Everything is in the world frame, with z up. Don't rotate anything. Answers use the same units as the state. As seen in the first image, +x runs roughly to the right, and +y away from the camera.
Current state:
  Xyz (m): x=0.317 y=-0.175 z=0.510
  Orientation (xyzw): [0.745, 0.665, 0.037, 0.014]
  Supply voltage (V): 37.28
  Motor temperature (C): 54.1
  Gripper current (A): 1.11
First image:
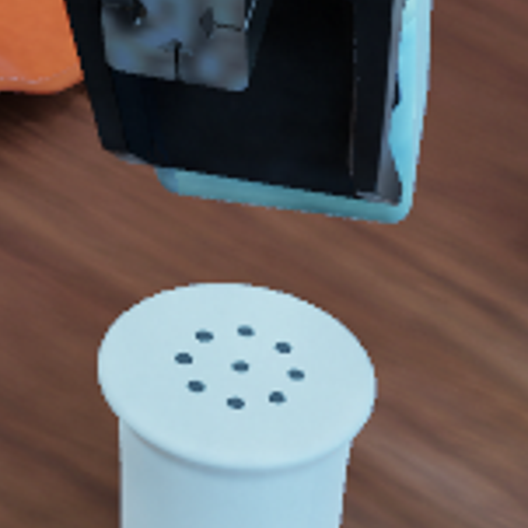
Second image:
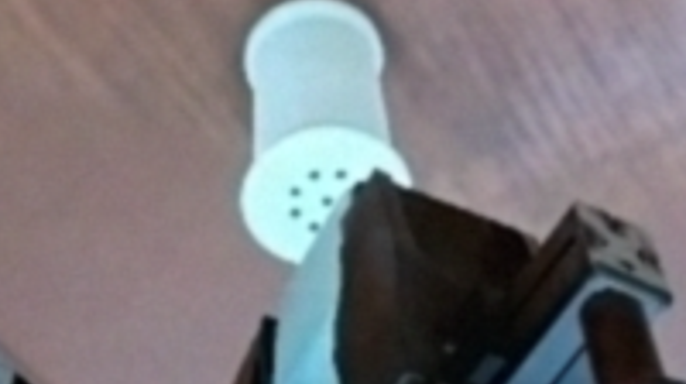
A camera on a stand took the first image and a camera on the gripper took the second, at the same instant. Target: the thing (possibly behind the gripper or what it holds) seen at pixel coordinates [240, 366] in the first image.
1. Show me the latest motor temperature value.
54.1 C

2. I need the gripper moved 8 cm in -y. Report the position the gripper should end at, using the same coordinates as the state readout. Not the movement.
x=0.317 y=-0.255 z=0.510

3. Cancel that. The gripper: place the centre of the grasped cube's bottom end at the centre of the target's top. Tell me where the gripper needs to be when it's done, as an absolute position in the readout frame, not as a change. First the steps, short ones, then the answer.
Now at x=0.317 y=-0.175 z=0.510
Move by x=-0.004 y=-0.009 z=-0.025
x: 0.317 - 0.004 = 0.313
y: -0.175 - 0.009 = -0.184
z: 0.510 - 0.025 = 0.485
=> x=0.313 y=-0.184 z=0.485
